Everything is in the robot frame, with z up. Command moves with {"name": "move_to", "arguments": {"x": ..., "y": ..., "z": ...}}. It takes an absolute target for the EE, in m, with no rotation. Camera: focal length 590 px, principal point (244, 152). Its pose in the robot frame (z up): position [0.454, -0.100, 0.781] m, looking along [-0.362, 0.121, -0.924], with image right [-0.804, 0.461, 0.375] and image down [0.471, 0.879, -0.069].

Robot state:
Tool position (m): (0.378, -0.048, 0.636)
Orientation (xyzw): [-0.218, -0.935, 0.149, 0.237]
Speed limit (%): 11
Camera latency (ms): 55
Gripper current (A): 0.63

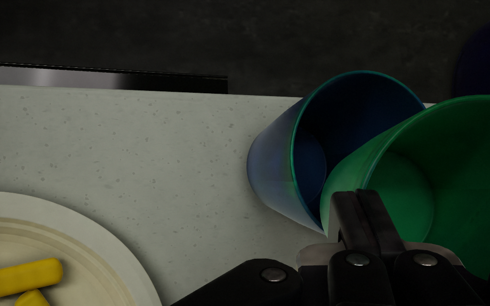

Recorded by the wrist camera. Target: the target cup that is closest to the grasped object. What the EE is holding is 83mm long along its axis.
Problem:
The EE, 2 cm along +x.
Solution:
{"name": "move_to", "arguments": {"x": 0.398, "y": -0.048, "z": 0.636}}
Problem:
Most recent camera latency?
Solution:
55 ms
